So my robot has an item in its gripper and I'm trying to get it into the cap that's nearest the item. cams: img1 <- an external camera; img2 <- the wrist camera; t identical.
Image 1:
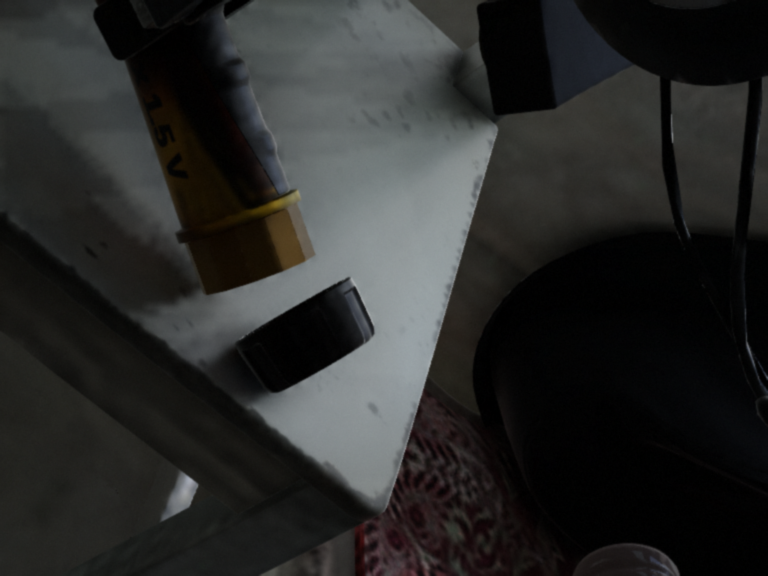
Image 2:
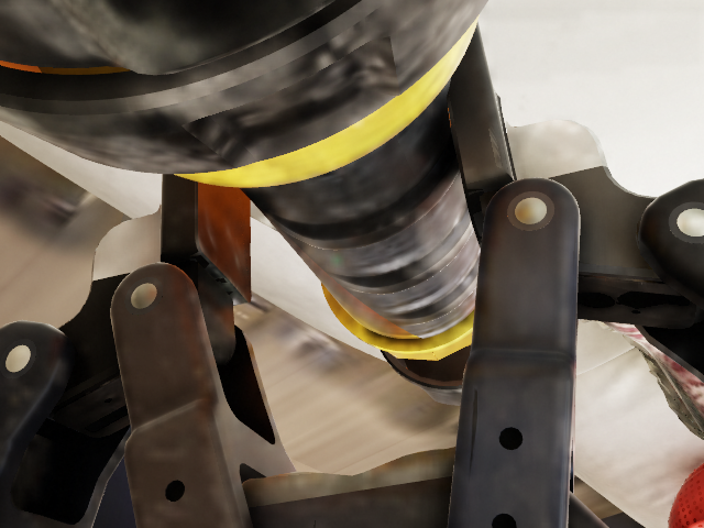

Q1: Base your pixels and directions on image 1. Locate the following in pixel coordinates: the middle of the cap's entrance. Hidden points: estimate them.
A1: (292, 309)

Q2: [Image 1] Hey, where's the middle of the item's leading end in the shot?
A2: (259, 274)

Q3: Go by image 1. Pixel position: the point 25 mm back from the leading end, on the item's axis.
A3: (237, 213)

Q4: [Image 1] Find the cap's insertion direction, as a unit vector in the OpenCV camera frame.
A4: [0.50, 0.87, 0.03]

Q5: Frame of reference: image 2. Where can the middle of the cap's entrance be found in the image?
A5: (451, 310)

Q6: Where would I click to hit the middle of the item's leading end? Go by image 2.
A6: (423, 285)

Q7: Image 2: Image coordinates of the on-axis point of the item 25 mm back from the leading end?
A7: (410, 260)

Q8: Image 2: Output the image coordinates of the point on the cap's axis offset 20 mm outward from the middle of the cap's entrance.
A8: (440, 281)

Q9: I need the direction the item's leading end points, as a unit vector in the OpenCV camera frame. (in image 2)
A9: [0.23, 0.30, 0.93]

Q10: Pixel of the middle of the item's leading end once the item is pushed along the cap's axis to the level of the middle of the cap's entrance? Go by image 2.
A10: (434, 310)

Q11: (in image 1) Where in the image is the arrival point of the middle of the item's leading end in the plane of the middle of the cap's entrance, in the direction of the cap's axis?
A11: (282, 315)

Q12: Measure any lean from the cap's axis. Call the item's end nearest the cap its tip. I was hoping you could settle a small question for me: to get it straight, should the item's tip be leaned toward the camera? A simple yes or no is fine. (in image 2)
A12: Yes

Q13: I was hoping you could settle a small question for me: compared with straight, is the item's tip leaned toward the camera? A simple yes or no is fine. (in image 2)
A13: No

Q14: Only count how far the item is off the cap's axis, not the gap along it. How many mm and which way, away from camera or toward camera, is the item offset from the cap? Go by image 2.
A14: 2.2 mm away from the camera.

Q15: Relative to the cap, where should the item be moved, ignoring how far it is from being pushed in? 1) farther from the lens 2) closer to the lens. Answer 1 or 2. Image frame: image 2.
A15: 2
